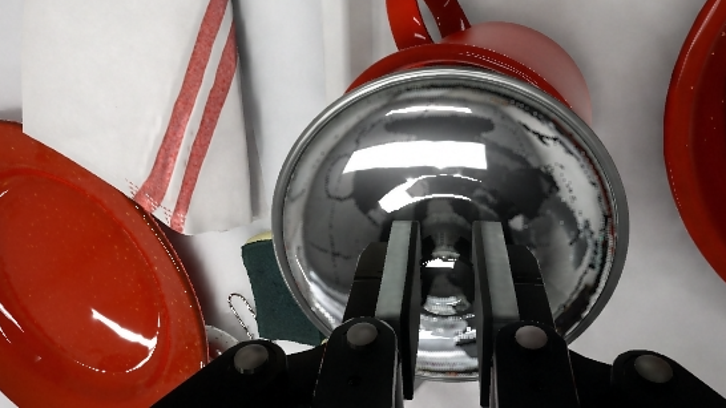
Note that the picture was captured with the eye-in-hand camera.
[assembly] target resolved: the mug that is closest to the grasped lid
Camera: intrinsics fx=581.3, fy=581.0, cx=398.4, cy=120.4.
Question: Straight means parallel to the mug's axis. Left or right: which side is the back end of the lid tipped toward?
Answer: Right
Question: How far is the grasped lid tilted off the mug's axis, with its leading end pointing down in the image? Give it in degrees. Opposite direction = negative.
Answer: 0
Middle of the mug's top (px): [447, 181]
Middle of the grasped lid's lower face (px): [445, 235]
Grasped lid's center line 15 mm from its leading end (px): [445, 266]
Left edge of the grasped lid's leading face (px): [272, 229]
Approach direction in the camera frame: [0.35, -0.30, 0.89]
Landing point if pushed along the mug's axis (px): [474, 185]
